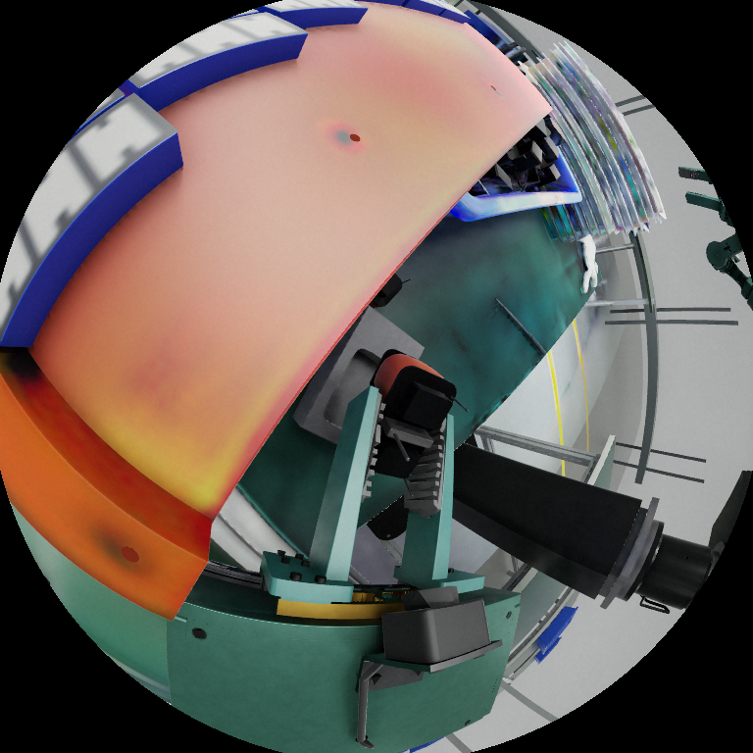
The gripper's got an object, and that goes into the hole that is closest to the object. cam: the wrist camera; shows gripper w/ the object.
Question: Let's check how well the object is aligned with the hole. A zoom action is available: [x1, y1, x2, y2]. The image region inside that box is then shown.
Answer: [280, 220, 530, 470]
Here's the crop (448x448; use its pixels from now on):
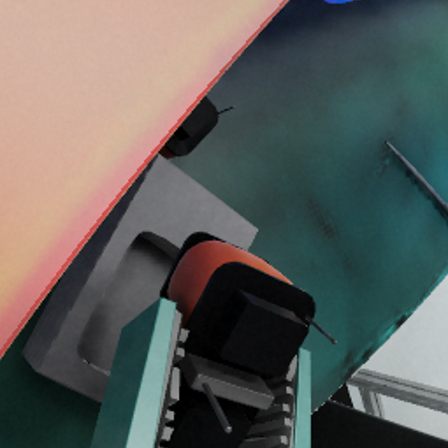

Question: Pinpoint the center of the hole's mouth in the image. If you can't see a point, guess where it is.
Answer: [140, 308]

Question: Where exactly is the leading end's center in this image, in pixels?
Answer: [195, 324]

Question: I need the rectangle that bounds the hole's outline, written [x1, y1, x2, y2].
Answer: [77, 231, 198, 384]

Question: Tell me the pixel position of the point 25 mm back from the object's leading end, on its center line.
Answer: [220, 365]

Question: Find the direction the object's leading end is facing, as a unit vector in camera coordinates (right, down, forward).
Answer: [-0.21, -0.34, 0.92]

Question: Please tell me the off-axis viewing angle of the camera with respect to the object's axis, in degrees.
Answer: 29.4

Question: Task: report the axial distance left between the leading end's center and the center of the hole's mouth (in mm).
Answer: 41.2

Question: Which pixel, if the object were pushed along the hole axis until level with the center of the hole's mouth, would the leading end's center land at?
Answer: [140, 308]

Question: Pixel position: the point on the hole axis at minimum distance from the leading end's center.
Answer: [195, 324]

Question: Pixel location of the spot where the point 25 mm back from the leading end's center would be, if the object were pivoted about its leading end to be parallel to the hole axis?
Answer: [243, 338]

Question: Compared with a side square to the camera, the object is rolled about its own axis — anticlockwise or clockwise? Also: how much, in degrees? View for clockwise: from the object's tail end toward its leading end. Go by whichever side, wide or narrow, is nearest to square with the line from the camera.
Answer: 34.7° anticlockwise

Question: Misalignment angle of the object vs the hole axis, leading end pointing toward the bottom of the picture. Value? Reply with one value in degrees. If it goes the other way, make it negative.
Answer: -19.4

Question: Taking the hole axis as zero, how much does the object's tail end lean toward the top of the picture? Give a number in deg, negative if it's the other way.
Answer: -19.4

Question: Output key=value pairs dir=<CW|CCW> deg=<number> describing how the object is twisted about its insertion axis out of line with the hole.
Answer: dir=CCW deg=10.1

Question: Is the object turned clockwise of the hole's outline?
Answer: No.

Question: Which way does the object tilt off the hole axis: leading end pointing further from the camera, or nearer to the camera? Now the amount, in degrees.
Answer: 8.6° further

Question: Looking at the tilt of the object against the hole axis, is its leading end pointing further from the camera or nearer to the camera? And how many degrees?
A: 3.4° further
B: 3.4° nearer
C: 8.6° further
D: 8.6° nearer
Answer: C

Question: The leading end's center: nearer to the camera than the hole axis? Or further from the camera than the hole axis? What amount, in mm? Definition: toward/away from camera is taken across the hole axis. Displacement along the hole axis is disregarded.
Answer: 0.1 mm nearer
